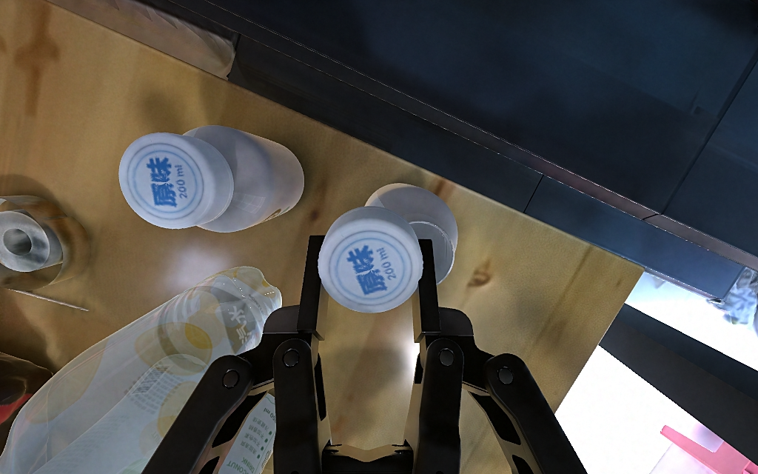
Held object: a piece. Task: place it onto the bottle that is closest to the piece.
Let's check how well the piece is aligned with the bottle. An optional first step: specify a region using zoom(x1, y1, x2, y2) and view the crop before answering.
zoom(250, 120, 500, 370)
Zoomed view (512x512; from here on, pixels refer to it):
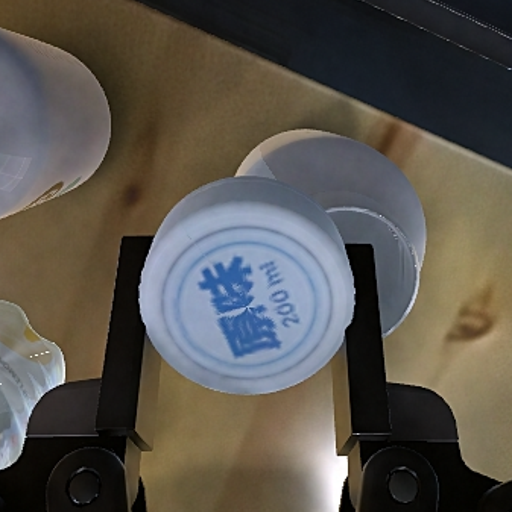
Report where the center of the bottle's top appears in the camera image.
[343, 278]
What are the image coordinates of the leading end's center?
[248, 269]
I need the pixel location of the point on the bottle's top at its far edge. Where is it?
[360, 349]
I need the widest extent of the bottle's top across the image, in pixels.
154
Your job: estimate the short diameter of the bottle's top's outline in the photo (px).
146
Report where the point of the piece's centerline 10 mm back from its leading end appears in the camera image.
[247, 290]
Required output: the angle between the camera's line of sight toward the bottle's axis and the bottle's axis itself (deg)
17.6
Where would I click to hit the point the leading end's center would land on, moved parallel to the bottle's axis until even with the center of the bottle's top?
[248, 262]
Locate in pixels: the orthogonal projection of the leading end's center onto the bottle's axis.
[347, 286]
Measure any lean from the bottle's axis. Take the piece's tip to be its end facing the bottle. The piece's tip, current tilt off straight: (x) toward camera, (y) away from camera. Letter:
x
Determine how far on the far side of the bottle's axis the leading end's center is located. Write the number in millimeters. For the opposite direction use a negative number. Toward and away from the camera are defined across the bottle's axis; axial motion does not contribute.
-9
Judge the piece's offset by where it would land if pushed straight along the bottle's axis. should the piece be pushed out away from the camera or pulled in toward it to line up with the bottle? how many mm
pushed out away from the camera, 9 mm
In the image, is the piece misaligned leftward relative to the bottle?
Yes
